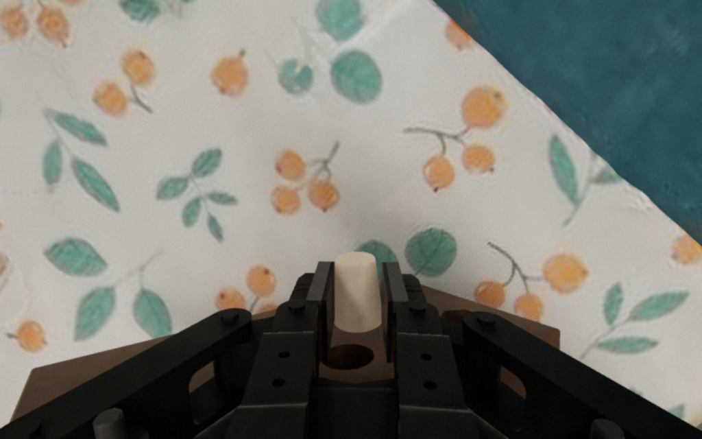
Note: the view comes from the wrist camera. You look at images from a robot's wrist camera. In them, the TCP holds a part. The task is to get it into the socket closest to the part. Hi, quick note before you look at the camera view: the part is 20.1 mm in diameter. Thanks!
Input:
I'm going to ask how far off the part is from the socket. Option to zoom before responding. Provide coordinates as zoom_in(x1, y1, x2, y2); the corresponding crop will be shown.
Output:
zoom_in(260, 240, 450, 430)
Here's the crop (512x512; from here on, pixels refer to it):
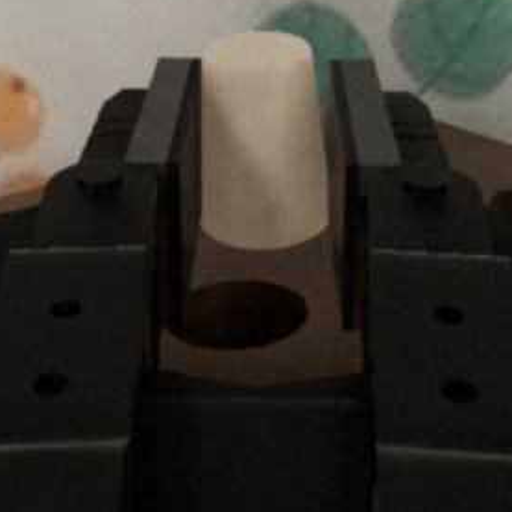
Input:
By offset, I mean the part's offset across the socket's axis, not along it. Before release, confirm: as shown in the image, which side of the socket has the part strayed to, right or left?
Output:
Right
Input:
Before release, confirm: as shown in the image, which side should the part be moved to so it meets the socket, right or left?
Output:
Left
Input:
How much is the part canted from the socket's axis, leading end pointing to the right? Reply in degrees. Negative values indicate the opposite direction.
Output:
0
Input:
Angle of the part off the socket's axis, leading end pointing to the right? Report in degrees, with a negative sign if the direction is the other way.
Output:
0
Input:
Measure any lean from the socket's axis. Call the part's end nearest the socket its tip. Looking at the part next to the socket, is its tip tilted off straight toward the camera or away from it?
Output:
Its tip is tilted off away from the camera.
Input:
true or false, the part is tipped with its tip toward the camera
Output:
false
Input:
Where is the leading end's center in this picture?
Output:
[265, 215]
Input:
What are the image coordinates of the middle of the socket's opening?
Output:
[236, 312]
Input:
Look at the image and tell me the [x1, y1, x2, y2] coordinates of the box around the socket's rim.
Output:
[163, 280, 308, 349]
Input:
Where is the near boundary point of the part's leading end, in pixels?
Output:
[268, 251]
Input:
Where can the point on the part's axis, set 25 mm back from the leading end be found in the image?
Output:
[256, 60]
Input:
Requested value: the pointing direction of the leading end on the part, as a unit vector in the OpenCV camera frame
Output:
[0.05, 0.97, 0.26]
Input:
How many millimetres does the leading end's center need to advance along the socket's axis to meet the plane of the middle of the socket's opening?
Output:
15 mm
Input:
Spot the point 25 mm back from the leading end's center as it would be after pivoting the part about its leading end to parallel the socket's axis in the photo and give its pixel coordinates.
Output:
[256, 53]
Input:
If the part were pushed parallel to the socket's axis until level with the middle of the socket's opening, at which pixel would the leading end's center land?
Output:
[270, 310]
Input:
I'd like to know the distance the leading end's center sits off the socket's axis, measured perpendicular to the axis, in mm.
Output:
5 mm
